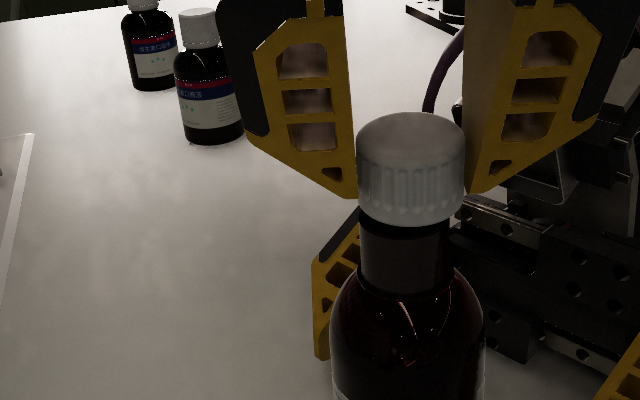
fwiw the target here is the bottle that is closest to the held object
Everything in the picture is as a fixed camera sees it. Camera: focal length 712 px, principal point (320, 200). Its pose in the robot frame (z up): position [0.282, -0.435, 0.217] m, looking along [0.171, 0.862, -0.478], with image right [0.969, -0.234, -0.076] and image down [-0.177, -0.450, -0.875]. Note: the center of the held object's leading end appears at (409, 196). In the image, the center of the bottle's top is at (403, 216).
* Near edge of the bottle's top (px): (404, 240)
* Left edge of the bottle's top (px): (358, 216)
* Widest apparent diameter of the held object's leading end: 106 px
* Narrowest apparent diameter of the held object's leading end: 59 px
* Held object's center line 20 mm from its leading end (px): (409, 134)
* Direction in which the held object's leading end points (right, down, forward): [0.07, 0.83, 0.56]
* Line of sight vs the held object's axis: 56.1°
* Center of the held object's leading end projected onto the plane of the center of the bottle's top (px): (410, 211)
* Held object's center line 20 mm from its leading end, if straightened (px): (408, 130)
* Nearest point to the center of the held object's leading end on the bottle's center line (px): (403, 201)
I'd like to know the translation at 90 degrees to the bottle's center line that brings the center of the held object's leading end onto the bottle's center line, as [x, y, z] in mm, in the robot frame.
[-2.7, -2.1, 0.0]
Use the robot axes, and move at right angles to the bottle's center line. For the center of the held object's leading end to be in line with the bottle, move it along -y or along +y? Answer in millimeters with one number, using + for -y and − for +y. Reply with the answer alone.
2.1
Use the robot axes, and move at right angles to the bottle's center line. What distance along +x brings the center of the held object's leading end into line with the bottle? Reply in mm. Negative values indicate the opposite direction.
-2.7
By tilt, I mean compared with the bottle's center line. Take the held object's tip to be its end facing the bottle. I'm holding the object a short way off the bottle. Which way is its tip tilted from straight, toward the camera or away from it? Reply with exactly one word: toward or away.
away
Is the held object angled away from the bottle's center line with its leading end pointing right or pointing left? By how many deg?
Left, 0.7°
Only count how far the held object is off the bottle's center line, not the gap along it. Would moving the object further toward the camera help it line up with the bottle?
Yes
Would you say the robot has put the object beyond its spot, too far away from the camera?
Yes
